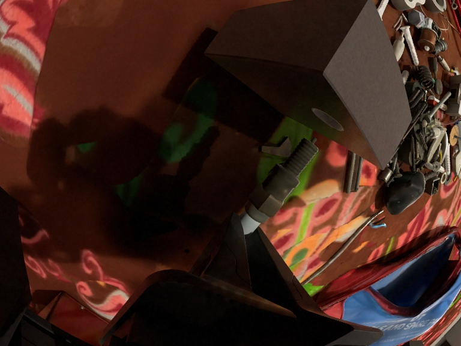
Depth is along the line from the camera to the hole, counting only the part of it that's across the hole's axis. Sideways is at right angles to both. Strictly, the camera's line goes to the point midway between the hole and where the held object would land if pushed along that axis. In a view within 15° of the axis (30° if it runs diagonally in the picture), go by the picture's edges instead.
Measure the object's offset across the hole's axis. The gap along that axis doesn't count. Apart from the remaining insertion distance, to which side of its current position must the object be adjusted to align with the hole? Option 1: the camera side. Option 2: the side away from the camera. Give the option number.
1
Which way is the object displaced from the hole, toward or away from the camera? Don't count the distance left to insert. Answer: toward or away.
away
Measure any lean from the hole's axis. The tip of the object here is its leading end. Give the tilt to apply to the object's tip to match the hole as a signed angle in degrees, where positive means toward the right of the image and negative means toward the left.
-3°
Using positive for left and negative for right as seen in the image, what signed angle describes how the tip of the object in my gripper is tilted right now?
-3°
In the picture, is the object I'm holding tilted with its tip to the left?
No
